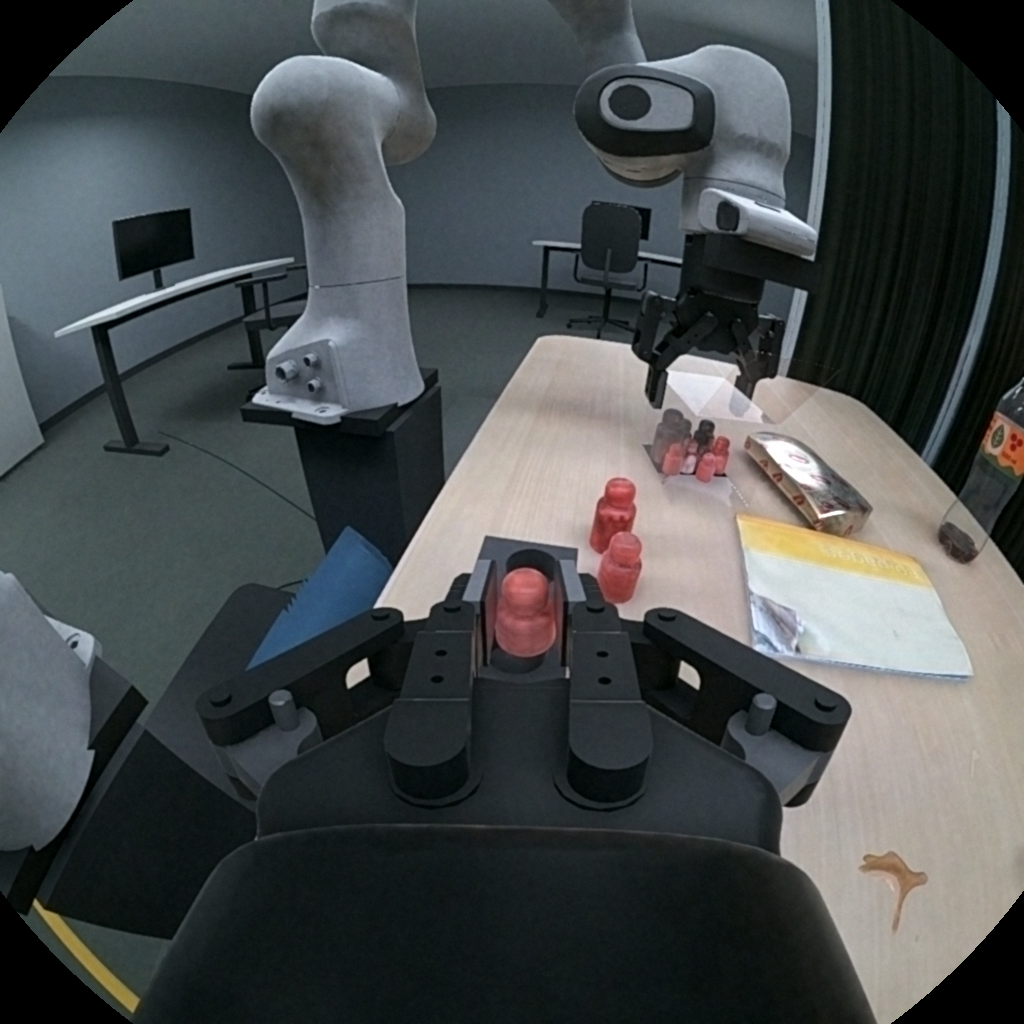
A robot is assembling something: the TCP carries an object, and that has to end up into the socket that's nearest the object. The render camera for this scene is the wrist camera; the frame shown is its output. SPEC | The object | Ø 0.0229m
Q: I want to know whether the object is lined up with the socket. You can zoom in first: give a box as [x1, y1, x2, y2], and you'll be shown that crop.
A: [430, 520, 670, 760]
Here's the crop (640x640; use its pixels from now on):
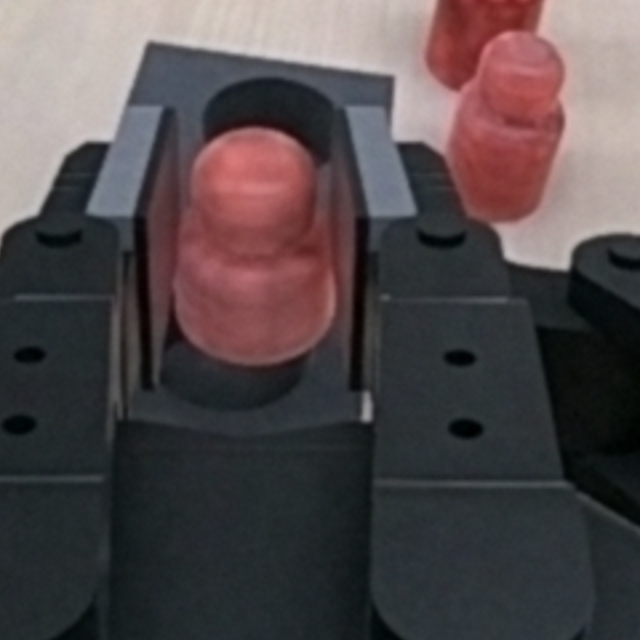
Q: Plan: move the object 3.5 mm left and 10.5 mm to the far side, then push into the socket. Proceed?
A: No. Tilt the object's tail end 4° right and 4° to the near side, pivoting on its bottom. Then make that move, and guide it straight in.
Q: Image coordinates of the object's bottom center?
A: (254, 306)
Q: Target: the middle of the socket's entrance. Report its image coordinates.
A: (228, 339)
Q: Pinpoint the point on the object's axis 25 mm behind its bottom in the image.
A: (254, 180)
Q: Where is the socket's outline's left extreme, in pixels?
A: (143, 330)
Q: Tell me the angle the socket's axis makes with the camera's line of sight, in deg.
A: 36°
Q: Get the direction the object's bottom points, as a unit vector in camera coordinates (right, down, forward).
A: [0.02, 0.84, 0.54]
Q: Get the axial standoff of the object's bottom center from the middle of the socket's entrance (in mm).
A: 23.4 mm
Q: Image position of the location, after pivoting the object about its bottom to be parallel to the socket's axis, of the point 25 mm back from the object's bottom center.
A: (267, 190)
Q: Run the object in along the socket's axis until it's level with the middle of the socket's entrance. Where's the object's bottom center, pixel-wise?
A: (245, 393)
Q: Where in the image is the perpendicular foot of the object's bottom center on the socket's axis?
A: (236, 250)
